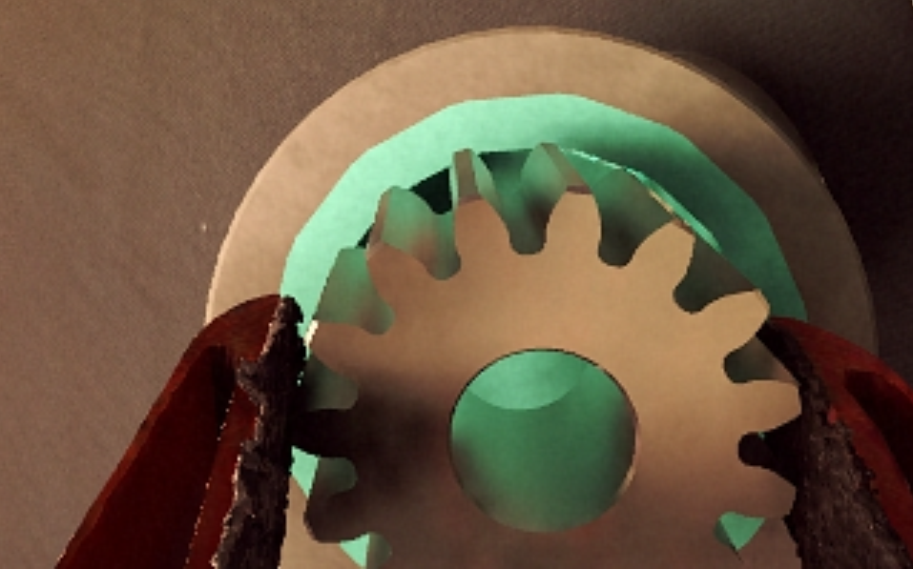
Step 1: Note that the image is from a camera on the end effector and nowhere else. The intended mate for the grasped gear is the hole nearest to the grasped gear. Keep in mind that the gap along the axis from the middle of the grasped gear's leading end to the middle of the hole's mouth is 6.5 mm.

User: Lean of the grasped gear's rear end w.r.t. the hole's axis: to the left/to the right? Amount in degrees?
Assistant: 0°

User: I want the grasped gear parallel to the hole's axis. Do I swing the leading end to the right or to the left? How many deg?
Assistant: 0°

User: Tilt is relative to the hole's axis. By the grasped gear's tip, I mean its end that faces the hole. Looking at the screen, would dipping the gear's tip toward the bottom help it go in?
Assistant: Yes

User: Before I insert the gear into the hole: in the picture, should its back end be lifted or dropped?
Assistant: Lifted

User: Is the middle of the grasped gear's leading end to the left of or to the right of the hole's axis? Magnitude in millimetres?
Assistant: 2 mm left

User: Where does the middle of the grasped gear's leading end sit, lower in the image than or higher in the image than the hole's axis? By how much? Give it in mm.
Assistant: 4 mm higher

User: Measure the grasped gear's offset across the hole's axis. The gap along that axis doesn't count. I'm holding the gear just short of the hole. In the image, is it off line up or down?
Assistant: up

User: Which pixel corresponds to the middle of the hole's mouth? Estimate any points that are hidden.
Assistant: x=535, y=362

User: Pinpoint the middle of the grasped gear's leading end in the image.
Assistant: x=519, y=339

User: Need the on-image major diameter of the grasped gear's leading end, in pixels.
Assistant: 401

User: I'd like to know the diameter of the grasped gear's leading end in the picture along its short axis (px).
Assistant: 385

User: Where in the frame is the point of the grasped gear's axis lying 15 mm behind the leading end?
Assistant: x=531, y=393

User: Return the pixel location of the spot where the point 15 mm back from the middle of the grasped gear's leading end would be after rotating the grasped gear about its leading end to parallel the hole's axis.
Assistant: x=531, y=371

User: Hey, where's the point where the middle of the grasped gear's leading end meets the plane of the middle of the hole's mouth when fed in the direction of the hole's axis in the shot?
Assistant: x=514, y=328

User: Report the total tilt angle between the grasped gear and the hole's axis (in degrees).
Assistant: 8
